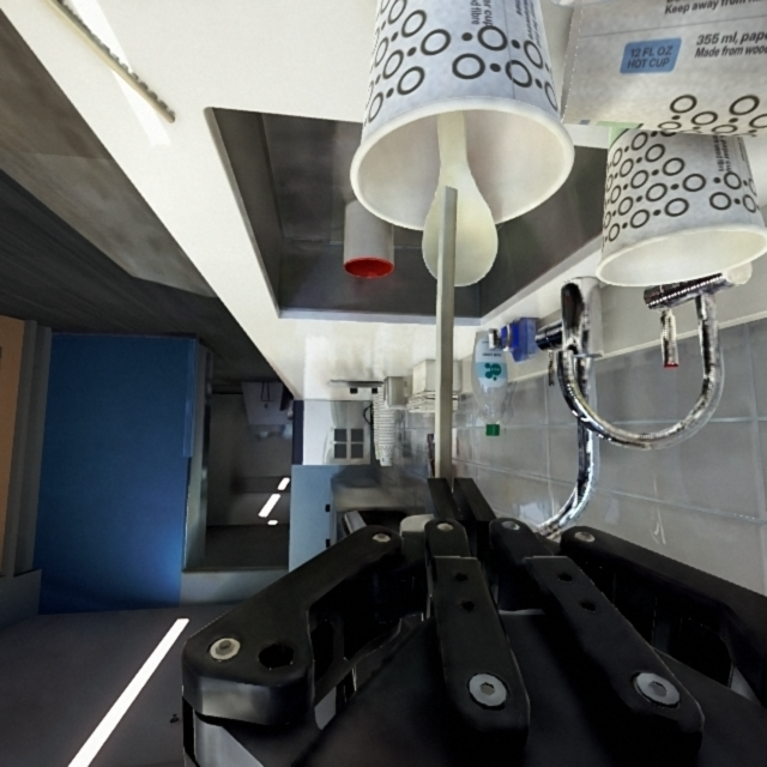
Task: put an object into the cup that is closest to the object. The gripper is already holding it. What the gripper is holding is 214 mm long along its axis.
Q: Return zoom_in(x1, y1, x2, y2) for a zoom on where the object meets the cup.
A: zoom_in(240, 0, 660, 420)
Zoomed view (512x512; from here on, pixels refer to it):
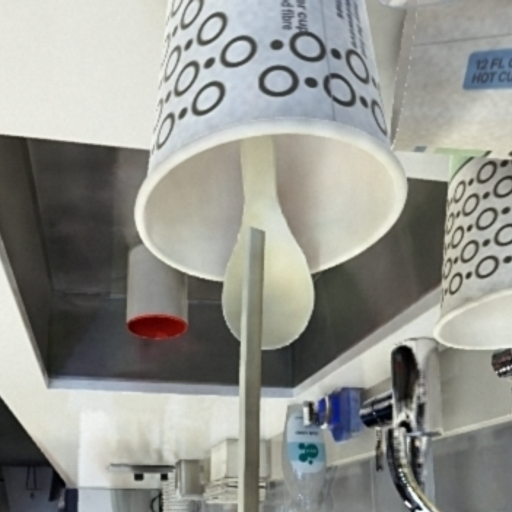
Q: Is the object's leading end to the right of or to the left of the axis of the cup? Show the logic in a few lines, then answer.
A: Leading end at [255, 231], cup at [264, 223]
Gap along the axis ≈ 2.3 mm
Pushed straight in, it lands at [254, 224]
Its miss has a component of 9.9 px left
Scale that way ≈ 2.96 px/mm
Offset = 9.9 / 2.96 = 3.3 mm
Final answer: Left
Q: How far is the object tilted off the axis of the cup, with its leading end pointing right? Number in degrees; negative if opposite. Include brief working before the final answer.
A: Leading end at [255, 231]
50 mm back along its center line: [254, 373]
If it were straight, that would be at [257, 373]
The difference has a component of 2.8 px left
At about 3.03 px/mm, that's 2.8 / 3.03 = 0.9 mm
Its tail end leans asin(0.9 / 50) = 1° that way, so its leading end points right
Final answer: 1
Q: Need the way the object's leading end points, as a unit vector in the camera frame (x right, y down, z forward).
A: [0.02, -1.00, 0.10]
